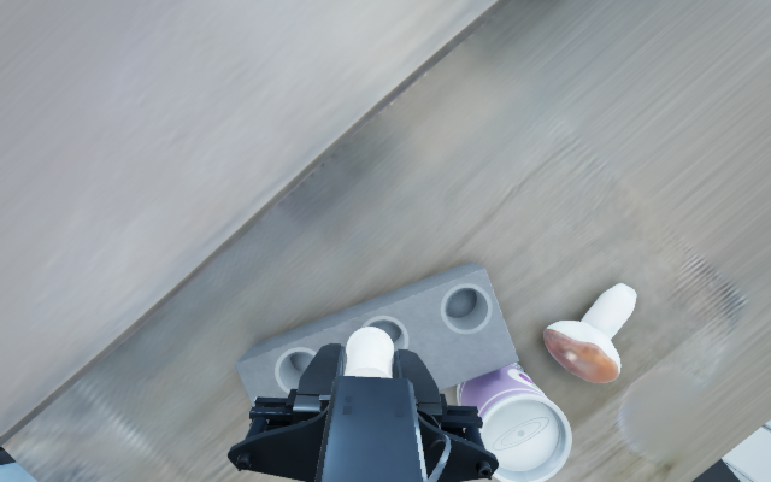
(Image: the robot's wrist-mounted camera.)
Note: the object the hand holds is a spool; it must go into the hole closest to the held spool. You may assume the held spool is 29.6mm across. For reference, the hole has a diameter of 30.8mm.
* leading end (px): (370, 349)
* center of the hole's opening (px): (383, 340)
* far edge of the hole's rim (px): (382, 361)
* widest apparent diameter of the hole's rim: 43 px
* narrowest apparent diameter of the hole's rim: 41 px
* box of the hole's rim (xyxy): [361, 319, 404, 361]
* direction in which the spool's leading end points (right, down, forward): [-0.01, -0.15, 0.99]
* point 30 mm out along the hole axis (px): (383, 358)
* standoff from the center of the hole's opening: 30.0 mm
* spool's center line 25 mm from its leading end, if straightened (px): (368, 366)
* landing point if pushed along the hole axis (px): (371, 332)
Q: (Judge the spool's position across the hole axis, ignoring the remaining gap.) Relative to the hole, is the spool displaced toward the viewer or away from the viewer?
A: Toward the viewer
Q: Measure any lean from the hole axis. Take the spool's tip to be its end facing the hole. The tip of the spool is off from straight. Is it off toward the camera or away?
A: toward
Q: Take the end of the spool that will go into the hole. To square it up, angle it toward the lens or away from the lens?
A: Away from the lens
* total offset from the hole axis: 10.3 mm
